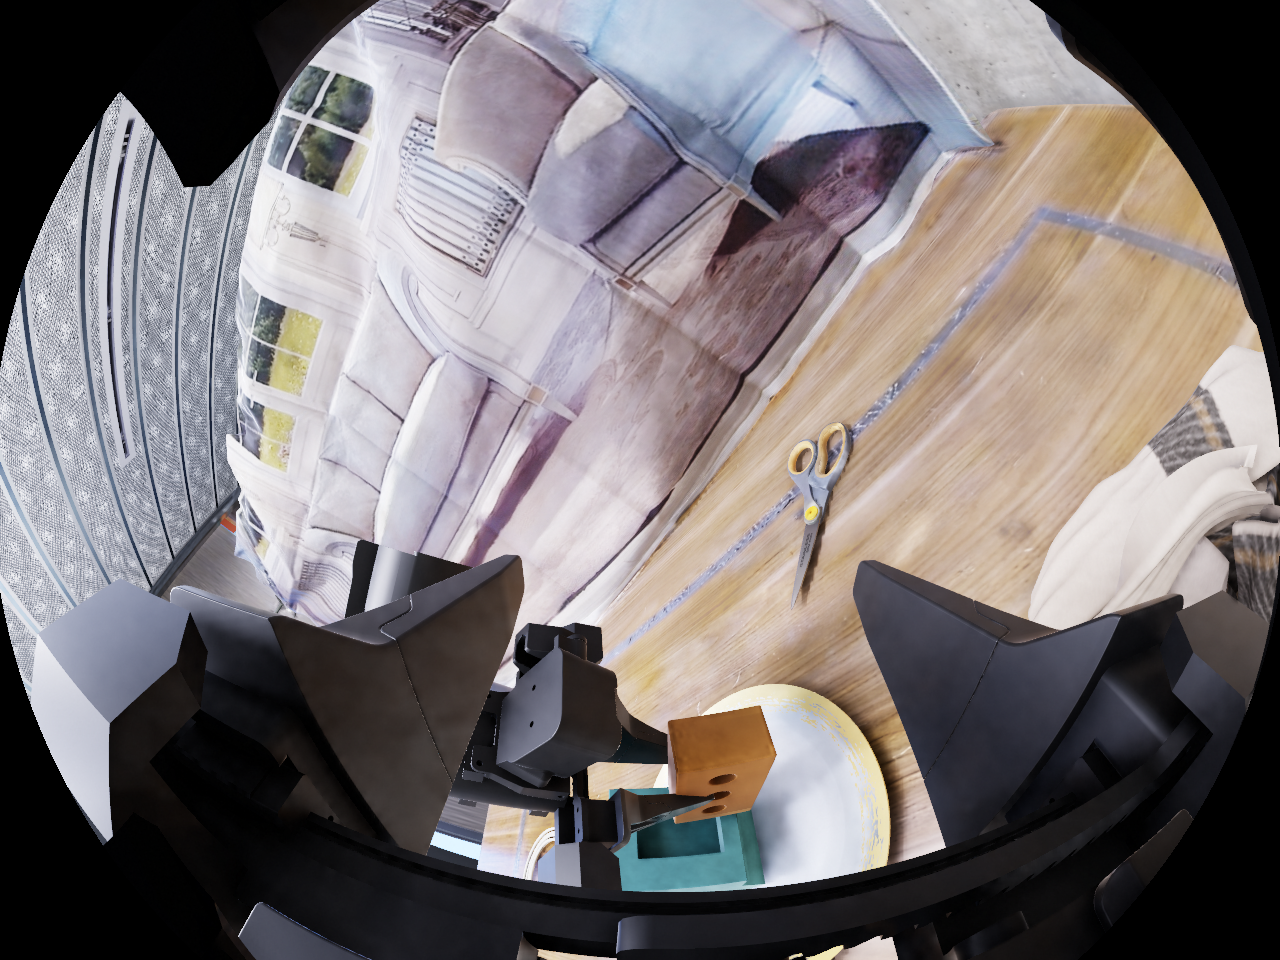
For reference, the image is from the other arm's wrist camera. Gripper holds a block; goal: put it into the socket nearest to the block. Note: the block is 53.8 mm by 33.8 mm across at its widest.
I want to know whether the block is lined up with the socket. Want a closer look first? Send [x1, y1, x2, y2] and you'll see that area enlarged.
[580, 670, 820, 910]
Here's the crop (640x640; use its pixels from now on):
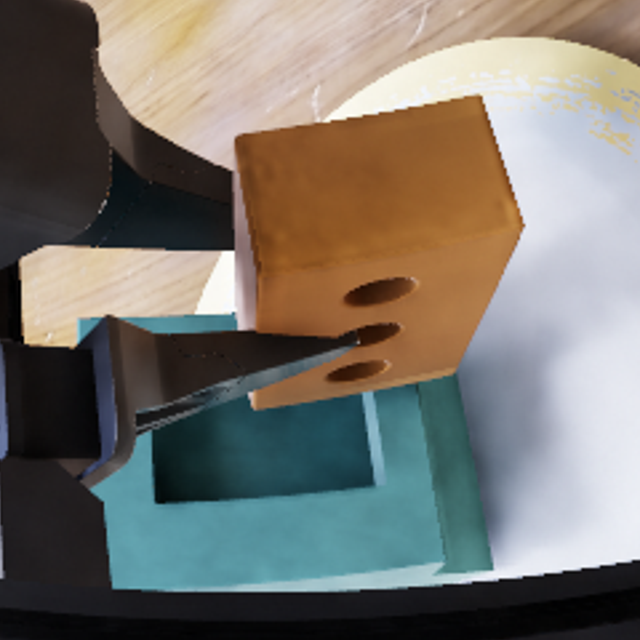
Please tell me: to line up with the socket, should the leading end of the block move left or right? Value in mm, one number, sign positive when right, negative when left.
-13
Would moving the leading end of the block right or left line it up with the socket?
Left
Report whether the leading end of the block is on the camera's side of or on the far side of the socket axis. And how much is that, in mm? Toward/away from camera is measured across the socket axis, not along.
31 mm to the far side
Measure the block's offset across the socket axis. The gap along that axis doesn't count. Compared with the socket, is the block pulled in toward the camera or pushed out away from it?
Pushed out
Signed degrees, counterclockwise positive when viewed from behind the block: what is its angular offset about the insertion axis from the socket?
+3.7
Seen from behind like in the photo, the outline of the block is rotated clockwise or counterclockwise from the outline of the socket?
counterclockwise
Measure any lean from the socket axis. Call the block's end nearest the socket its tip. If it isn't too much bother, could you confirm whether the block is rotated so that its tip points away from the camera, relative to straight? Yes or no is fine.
Yes
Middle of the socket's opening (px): [265, 431]
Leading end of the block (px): [343, 339]
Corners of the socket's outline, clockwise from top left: [148, 374], [367, 358], [386, 484], [154, 504]
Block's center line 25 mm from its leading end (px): [350, 308]
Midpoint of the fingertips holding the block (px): [334, 278]
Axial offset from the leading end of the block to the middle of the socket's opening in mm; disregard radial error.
Hard to tell at this size: about 0 to 14 mm. A closer look would help.
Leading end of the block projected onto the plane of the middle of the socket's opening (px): [341, 344]
